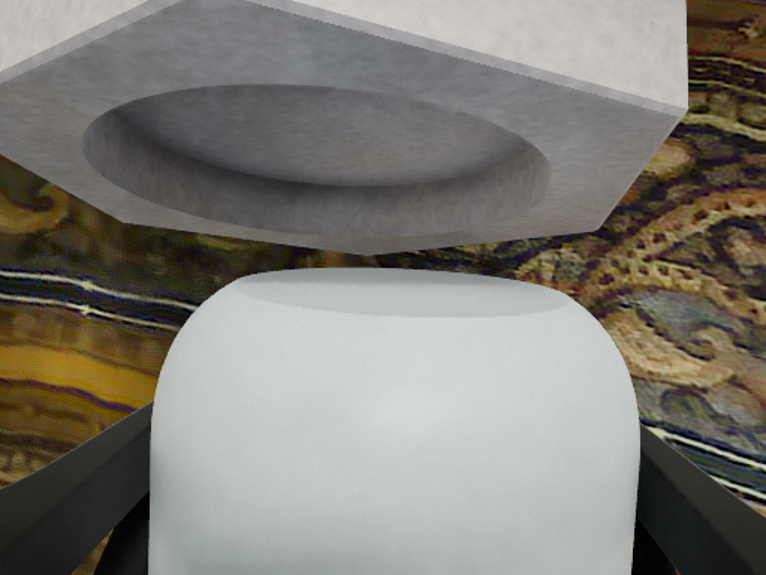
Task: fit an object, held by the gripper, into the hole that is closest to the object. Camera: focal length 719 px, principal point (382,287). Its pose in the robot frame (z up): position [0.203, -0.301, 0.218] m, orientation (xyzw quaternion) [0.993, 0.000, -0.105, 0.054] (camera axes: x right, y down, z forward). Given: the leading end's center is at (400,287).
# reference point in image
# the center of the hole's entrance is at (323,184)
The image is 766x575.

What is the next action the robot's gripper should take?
Swing the object's rear end 17° toward the viewer, pivoting on its leading end. Move the object 12 mm to the left. Then push it straight in.
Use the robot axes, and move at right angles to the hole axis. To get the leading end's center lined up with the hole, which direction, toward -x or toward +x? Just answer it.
-x
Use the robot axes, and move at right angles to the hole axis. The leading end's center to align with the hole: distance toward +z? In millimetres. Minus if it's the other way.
3
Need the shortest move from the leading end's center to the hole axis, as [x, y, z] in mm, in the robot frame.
[-11.5, 0.7, 2.6]
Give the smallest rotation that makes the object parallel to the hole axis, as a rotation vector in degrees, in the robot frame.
[-17, 1, 3]
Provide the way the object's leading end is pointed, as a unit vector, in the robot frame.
[0.06, 1.00, 0.02]
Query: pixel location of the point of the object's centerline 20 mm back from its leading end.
(394,422)
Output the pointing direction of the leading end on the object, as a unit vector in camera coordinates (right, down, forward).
[0.04, -0.99, -0.14]
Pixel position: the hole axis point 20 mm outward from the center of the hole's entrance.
(314,320)
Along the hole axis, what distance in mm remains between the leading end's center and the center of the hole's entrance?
15 mm
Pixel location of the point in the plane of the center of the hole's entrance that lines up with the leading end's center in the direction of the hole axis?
(404,188)
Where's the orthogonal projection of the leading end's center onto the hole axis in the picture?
(317,282)
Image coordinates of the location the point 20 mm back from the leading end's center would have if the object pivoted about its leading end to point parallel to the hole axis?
(394,430)
